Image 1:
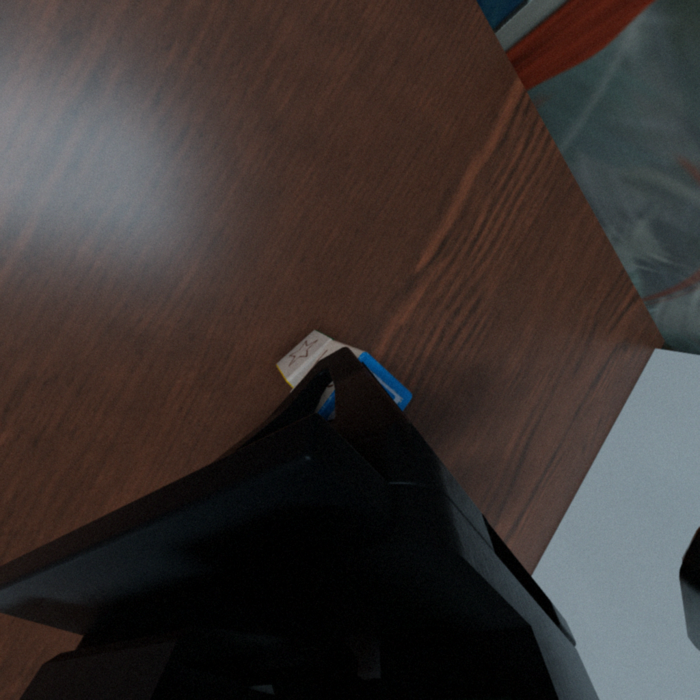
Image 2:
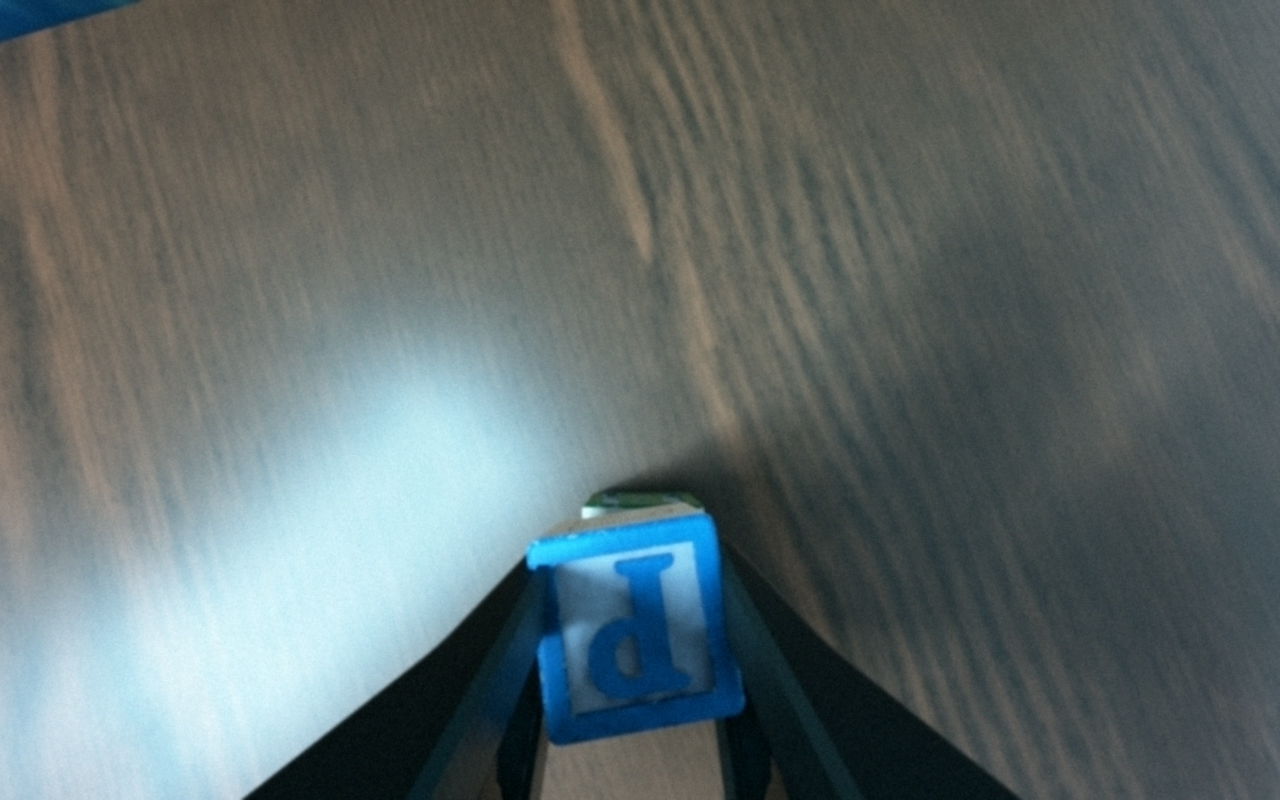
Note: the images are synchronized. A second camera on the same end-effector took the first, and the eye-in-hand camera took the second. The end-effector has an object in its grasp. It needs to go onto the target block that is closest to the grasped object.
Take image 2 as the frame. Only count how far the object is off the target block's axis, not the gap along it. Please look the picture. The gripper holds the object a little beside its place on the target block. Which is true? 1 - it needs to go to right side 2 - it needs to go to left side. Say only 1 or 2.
1
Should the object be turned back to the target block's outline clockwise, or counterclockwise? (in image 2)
clockwise
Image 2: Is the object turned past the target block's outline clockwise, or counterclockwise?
counterclockwise
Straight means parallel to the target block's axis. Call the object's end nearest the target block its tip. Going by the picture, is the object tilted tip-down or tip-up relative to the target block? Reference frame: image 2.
tip-down
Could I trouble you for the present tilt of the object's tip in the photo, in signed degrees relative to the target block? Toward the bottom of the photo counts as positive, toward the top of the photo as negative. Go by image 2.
+4°
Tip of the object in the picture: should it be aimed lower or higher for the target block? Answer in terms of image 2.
higher
